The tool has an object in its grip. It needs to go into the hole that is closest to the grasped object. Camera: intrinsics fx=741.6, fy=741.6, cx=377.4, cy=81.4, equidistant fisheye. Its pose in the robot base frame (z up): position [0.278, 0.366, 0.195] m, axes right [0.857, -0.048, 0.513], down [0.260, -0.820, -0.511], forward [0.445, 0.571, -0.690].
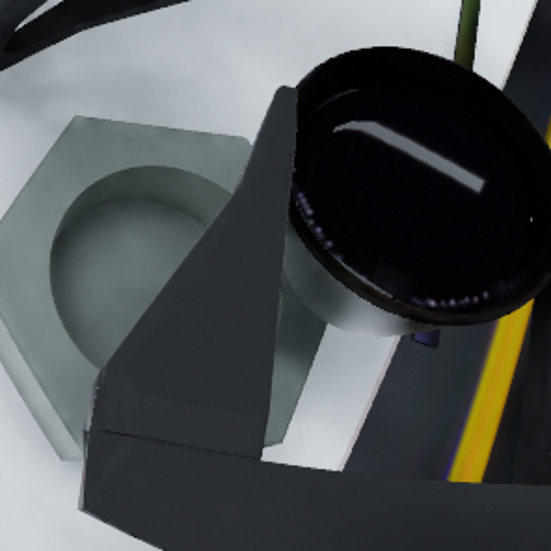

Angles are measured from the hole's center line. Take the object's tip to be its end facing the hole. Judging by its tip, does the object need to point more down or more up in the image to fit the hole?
up
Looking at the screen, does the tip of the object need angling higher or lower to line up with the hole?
Higher
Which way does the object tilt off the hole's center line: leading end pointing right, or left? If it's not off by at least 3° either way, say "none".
right
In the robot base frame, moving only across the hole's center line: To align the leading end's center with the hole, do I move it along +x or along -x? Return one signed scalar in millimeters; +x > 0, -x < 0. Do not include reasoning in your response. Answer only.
-41
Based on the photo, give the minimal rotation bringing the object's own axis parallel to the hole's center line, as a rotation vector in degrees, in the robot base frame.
[4, 10, 0]
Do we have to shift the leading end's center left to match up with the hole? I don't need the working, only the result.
yes
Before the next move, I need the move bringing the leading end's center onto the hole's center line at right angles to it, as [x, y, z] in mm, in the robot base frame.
[-40.7, -4.0, 0.0]
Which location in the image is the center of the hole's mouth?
[171, 277]
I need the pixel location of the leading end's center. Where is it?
[365, 255]
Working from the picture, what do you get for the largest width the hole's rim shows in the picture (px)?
246 px
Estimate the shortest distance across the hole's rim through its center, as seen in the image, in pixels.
218 px
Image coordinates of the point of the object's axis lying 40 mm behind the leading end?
[433, 170]
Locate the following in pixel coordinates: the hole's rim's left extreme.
[51, 245]
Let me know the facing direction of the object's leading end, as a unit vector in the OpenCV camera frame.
[-0.36, 0.61, 0.71]
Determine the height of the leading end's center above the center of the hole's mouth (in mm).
27 mm
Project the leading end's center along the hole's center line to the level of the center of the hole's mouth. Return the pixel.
[315, 287]
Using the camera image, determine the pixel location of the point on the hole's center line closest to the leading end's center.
[206, 241]
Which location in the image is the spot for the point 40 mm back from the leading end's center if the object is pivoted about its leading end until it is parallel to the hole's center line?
[462, 188]
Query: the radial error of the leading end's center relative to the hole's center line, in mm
41 mm
